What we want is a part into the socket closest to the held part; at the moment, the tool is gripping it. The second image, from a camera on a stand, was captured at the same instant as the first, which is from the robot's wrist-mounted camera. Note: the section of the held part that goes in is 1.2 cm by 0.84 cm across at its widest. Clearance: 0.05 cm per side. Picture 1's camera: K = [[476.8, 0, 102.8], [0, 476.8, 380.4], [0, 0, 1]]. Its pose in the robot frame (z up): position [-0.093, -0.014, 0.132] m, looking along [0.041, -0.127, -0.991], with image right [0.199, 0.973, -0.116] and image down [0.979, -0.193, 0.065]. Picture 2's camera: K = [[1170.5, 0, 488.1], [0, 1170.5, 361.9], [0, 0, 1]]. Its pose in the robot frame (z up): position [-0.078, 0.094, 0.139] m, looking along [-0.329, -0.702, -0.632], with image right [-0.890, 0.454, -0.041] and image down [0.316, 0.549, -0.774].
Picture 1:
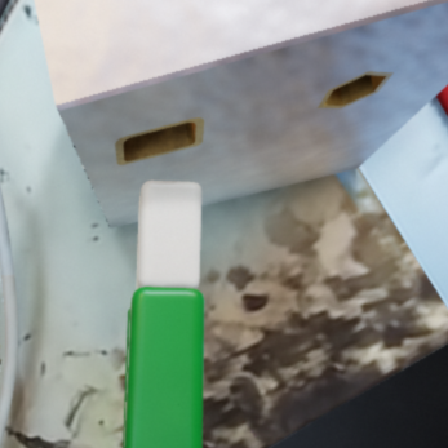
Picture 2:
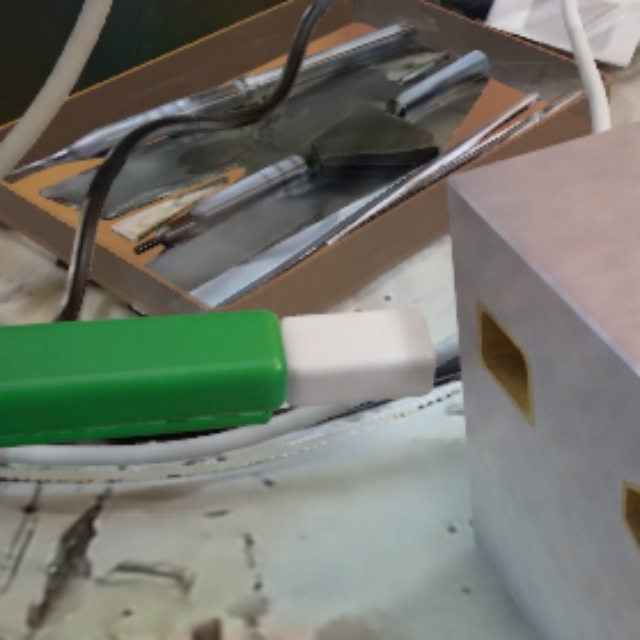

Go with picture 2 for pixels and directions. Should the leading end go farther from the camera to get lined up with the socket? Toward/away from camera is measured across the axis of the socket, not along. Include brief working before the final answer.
Picture 2: leading end at x=429, y=351, socket at x=504, y=360
Picture 1: leading end at x=169, y=188, socket at x=159, y=142
Let g be the gap along the axis, d the offset away from picture 2's camera, and s the offset downward in picture 2
s ≈ -4.1 mm
In picture 2 it looks 8.0 mm out along the axis: 0.94 g + 0.34 d + 0.01 s = 8.0
In picture 1 it looks 0.3 mm across the axis (right is positive): -0.8 d + 0.6 s = 0.3
Solving: g = 9.8 mm, d = -3.4 mm
Answer: Yes

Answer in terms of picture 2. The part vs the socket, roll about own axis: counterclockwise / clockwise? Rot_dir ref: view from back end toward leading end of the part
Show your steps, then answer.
Across its leading end, its midline runs from x=426, y=371 to x=431, y=329
Matched to the socket, that would run from x=427, y=374 to x=430, y=327
So it's rolled about 7° clockwise
Answer: Clockwise

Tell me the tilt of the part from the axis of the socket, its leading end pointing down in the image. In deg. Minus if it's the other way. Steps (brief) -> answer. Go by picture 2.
Leading end at x=429, y=351
30 mm back along its center line: x=167, y=371
If it were straight, that would be at x=182, y=436
The difference has a component of 66.8 px up in the image
At about 9.0 px/mm, that's 66.8 / 9.0 = 7.4 mm
Its back end leans asin(7.4 / 30) = 14° that way, so its leading end points down in the image
Answer: +14

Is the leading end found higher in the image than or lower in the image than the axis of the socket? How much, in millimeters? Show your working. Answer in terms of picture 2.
Leading end at x=429, y=351, socket at x=504, y=360
Gap along the axis ≈ 9.7 mm
Pushed straight in, it lands at x=502, y=325
Its miss has a component of 33.4 px up in the image
Scale that way ≈ 8.16 px/mm
Offset = 33.4 / 8.16 = 4.1 mm
Answer: Higher, 4.1 mm

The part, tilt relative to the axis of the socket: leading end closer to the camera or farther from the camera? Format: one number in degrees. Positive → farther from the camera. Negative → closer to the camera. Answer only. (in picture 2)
-5

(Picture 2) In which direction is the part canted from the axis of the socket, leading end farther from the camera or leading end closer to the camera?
Closer
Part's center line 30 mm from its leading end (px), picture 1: x=164, y=372
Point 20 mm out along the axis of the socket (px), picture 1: x=181, y=257
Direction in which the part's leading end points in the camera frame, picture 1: [0.04, -1.00, 0.06]
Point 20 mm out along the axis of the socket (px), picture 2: x=354, y=413
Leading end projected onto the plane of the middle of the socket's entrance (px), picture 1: x=158, y=128

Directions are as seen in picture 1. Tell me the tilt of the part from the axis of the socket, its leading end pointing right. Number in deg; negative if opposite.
+12

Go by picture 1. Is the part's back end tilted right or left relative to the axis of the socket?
Left
